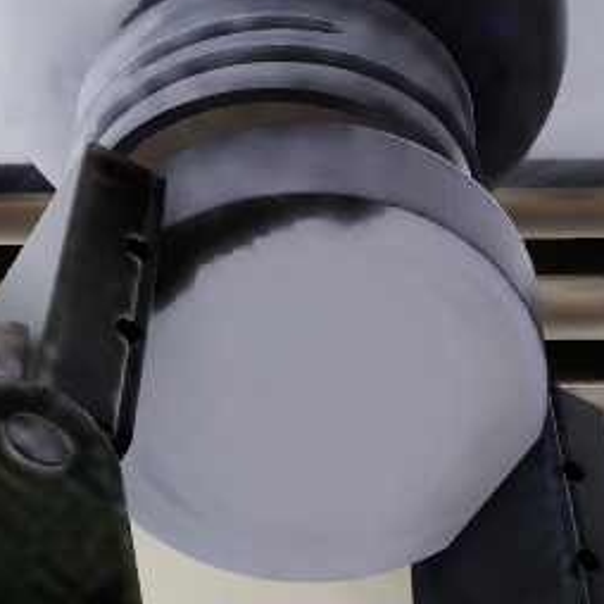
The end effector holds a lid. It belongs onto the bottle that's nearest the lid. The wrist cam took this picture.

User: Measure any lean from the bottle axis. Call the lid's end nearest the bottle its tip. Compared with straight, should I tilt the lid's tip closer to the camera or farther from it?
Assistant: Closer to the camera.
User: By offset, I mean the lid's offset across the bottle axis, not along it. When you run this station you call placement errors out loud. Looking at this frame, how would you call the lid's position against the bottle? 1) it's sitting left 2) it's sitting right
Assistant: 2
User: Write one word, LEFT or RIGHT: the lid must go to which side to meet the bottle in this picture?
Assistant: LEFT
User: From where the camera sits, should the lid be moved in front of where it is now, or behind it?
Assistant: in front
